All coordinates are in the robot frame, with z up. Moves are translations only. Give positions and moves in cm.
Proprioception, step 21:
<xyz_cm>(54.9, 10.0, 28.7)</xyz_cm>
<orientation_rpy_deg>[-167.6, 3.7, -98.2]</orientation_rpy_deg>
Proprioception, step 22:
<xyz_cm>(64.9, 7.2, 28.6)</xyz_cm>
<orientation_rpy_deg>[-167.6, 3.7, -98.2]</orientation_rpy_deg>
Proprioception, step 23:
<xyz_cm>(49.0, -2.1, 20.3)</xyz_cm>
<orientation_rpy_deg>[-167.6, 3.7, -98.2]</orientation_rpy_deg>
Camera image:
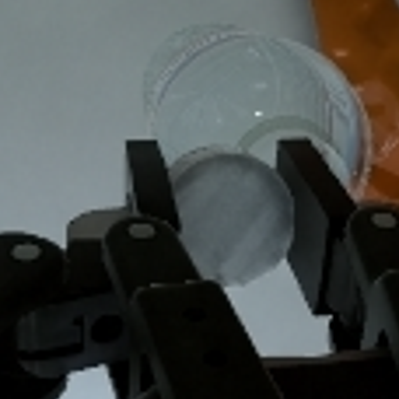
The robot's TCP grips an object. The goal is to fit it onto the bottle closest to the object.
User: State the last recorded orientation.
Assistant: [-167.6, 3.7, -98.2]

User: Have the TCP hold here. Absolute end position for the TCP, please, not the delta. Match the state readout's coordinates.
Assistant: (49.0, -2.1, 20.3)

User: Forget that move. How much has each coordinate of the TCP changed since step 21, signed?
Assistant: (-5.9, -12.1, -8.4)
